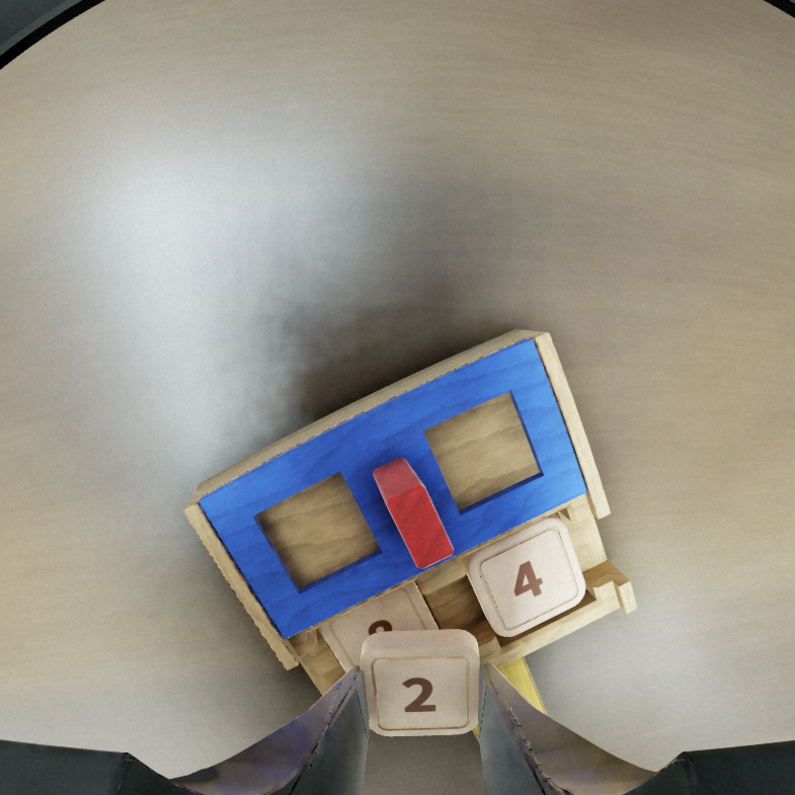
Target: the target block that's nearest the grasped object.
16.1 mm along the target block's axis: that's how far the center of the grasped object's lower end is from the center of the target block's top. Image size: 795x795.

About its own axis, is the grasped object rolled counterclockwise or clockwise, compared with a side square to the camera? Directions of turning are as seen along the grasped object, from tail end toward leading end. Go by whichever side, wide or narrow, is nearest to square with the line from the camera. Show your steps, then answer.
Across its leading end, its midline runs from (365, 677) to (477, 673)
Square to the camera, that would run from (365, 674) to (477, 676)
So it's rolled about 3° counterclockwise
Answer: counterclockwise

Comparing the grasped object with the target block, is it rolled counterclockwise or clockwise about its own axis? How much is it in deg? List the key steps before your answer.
Across its leading end, its midline runs from (365, 677) to (477, 673)
Matched to the target block, that would run from (371, 692) to (474, 657)
So it's rolled about 21° clockwise
Answer: 21 deg clockwise

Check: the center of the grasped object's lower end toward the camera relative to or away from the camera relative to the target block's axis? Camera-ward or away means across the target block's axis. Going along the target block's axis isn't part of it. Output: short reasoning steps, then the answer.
Leading end at (421, 675), target block at (383, 636)
Gap along the axis ≈ 16.1 mm
Pushed straight on, it lands at (411, 643)
Its miss has a component of 14.4 px away from the camera
Scale that way ≈ 3.17 px/mm
Offset = 14.4 / 3.17 = 4.5 mm
Answer: away

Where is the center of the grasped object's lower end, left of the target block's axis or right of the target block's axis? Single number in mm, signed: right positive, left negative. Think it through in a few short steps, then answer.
Leading end at (421, 675), target block at (383, 636)
Gap along the axis ≈ 16.1 mm
Pushed straight on, it lands at (411, 643)
Its miss has a component of 24.8 px right
Scale that way ≈ 3.7 px/mm
Offset = 24.8 / 3.7 = 6.7 mm
Answer: 6.7

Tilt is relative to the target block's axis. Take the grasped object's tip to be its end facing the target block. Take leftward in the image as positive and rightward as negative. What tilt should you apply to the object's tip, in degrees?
12°

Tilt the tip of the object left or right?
Left

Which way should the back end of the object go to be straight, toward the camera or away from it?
Toward the camera, by 2°.

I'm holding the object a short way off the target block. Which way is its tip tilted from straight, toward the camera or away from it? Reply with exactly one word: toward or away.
toward

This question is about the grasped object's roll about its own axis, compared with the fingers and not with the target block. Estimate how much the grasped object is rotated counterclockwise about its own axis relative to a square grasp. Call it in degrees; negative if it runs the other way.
1
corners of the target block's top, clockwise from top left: (311, 619), (408, 570), (450, 653), (360, 696)
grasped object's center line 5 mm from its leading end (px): (421, 688)
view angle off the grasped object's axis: 38 deg
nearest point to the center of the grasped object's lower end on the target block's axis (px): (391, 668)
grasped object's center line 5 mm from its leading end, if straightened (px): (425, 686)
